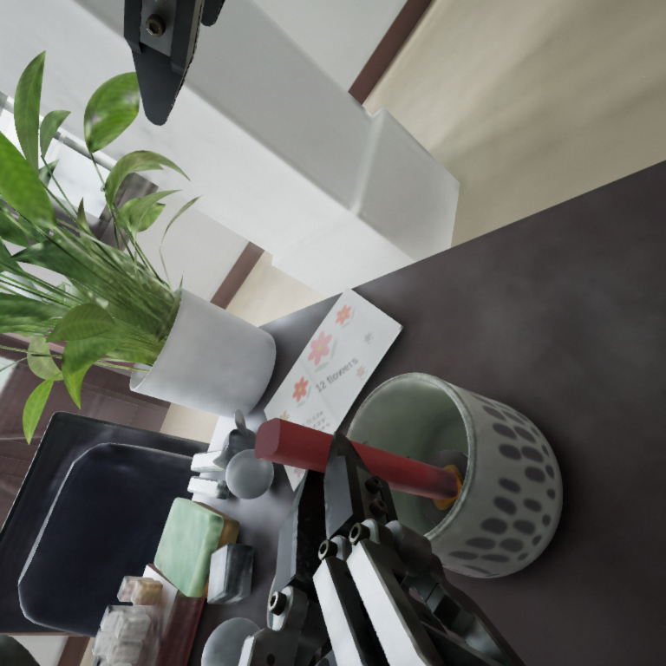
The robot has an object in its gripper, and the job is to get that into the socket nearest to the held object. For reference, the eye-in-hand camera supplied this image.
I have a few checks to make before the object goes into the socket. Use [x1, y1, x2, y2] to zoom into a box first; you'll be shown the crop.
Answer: [380, 430, 520, 570]
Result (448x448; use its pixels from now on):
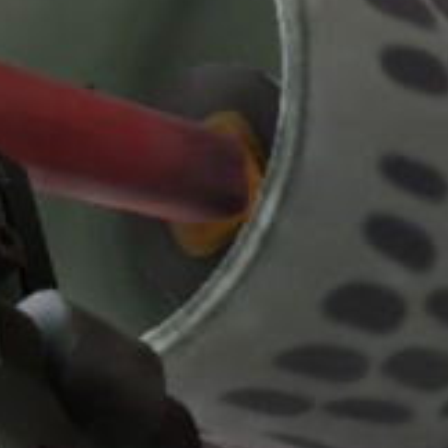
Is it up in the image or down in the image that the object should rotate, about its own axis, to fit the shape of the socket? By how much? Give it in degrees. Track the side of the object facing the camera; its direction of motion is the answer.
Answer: 20 degrees up
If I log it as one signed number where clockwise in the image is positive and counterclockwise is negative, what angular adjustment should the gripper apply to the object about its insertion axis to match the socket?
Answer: -20°
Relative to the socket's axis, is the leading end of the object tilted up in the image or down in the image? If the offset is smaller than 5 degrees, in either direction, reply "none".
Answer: none
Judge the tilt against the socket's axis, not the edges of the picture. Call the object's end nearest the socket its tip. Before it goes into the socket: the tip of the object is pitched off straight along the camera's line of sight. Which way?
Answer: Away from the lens
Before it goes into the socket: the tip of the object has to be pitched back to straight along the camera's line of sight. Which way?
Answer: Toward the lens
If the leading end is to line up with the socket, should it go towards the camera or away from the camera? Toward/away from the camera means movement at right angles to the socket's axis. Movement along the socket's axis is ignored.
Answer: Away
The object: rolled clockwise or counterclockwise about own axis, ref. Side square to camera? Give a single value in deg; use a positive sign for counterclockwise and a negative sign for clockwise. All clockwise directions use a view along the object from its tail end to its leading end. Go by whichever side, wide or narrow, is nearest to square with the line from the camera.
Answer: 20
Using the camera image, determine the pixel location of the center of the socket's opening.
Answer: (212, 182)
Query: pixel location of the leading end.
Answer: (205, 177)
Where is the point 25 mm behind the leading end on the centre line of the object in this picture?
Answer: (120, 154)
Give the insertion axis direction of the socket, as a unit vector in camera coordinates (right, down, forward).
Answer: [0.75, 0.40, 0.52]
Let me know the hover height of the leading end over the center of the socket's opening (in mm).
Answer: 9.9
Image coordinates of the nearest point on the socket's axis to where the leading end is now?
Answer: (179, 171)
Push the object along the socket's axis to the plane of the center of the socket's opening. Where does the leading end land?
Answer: (239, 188)
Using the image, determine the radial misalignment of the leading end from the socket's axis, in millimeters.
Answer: 5.8
